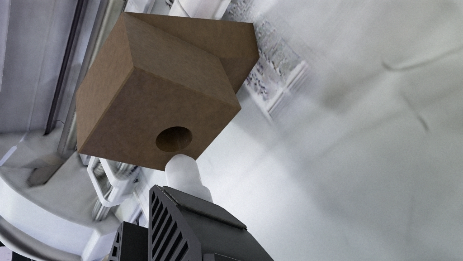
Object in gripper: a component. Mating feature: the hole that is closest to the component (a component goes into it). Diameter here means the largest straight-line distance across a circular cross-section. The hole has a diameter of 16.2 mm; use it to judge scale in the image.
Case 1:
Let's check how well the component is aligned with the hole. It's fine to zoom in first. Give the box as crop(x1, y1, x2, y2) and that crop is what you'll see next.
crop(110, 110, 210, 210)
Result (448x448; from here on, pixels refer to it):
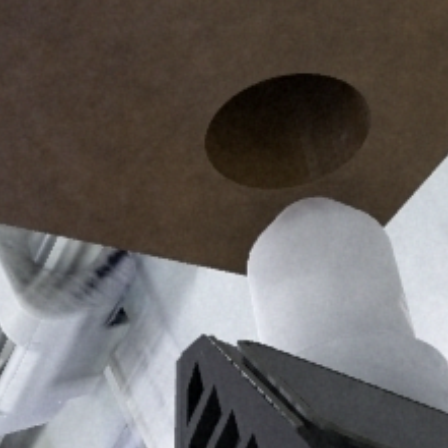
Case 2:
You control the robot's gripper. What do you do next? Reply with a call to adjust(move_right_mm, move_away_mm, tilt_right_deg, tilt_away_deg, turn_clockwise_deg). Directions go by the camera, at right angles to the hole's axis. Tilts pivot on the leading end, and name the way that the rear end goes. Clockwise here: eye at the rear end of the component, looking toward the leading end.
adjust(0.1, -6.6, 1, 1, 0)
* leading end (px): (310, 216)
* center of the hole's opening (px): (288, 132)
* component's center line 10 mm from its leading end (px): (328, 296)
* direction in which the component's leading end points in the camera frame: [-0.26, -0.70, 0.66]
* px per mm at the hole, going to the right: 10.4
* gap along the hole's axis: 5.5 mm
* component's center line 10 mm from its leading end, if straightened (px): (331, 297)
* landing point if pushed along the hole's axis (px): (299, 175)
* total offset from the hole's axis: 6.6 mm
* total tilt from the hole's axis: 2 deg
